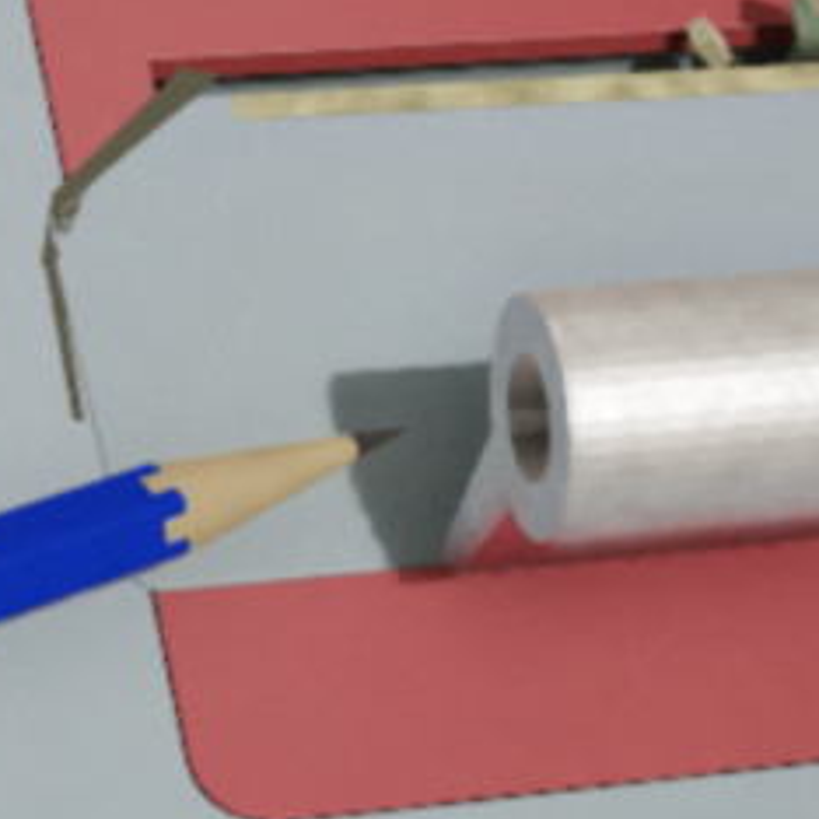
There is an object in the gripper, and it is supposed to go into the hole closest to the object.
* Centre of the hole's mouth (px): [528, 418]
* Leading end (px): [401, 429]
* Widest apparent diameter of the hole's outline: 132 px
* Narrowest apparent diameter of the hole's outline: 41 px
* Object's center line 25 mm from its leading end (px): [89, 538]
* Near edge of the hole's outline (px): [549, 416]
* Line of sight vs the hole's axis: 72.0 degrees
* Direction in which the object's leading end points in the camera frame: [0.78, -0.25, 0.58]
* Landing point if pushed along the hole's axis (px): [549, 416]
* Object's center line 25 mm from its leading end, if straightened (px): [21, 464]

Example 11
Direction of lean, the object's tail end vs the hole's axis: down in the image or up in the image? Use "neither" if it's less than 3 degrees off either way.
Down

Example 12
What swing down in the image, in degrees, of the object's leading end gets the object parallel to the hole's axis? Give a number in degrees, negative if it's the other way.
11.1

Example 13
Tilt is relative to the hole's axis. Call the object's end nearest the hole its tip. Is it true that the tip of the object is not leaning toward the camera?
Yes

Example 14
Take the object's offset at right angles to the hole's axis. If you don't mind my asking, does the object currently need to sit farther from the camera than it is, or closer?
farther

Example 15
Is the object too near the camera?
Yes

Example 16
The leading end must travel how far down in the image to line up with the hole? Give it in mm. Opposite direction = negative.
0.0
